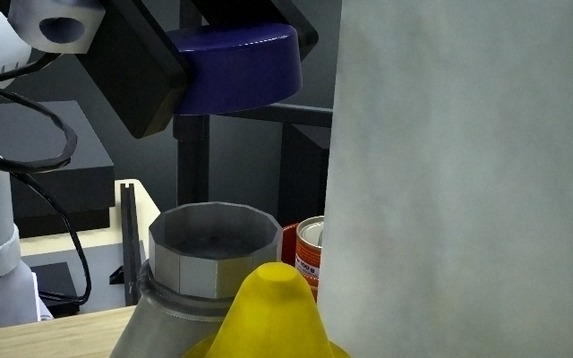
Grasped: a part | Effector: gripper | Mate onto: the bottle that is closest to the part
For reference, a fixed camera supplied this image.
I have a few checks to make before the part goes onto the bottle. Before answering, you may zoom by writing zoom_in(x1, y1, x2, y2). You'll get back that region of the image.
zoom_in(70, 0, 400, 330)
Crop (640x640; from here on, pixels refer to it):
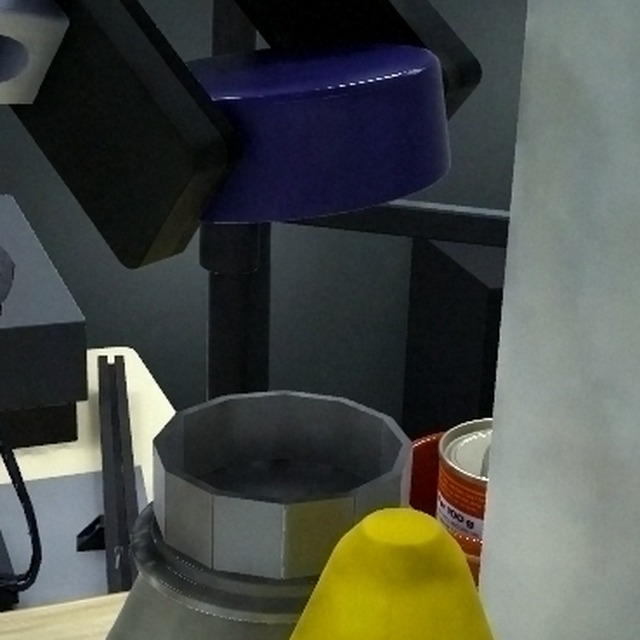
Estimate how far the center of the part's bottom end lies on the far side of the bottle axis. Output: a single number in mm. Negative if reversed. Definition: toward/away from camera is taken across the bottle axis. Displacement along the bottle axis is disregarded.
6
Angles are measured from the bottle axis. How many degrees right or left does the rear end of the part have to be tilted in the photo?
8° right.
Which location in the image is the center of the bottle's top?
[284, 441]
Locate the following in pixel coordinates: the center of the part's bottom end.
[294, 179]
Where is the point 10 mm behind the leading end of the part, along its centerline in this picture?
[285, 101]
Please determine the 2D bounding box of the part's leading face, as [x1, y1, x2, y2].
[137, 143, 450, 224]
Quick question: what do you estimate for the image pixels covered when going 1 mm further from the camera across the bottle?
3.2
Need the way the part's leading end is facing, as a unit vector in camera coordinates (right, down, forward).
[0.08, 0.93, 0.36]
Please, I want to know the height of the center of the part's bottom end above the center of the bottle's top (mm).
34 mm
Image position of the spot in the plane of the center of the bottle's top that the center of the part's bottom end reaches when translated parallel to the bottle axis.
[288, 423]
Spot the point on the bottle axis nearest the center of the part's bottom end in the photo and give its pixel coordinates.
[290, 190]
